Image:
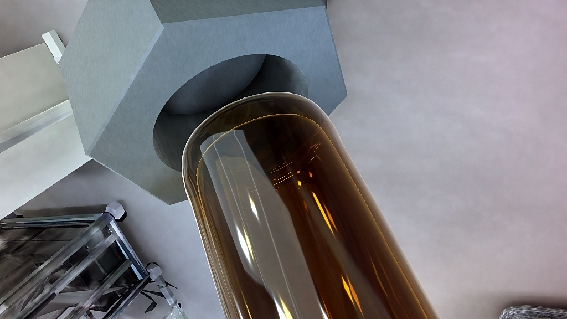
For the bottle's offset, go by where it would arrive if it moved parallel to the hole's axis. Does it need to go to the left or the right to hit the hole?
left
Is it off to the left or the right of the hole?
right
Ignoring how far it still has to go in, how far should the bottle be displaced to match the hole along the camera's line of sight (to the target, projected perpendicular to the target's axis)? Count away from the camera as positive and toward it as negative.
-7 mm
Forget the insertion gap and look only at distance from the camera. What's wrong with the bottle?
Too far from the camera.
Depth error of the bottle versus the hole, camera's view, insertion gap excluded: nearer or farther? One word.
farther
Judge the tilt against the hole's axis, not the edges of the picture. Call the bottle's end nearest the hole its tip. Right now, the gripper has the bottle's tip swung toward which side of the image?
Right
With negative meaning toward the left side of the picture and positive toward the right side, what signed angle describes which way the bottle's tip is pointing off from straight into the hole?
+6°
